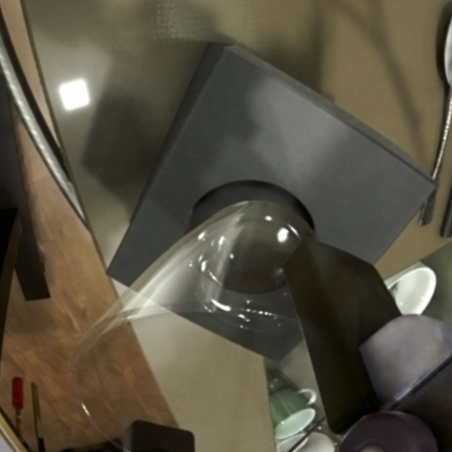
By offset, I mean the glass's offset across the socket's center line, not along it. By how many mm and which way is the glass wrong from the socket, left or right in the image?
3.4 mm right
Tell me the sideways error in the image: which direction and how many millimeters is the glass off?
Right, 3.4 mm
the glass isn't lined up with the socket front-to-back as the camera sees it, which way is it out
forward, toward the camera
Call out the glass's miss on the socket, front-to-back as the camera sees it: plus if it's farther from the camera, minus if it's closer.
-1.8 mm
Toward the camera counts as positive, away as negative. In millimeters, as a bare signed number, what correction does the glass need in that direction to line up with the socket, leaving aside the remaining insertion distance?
-1.8
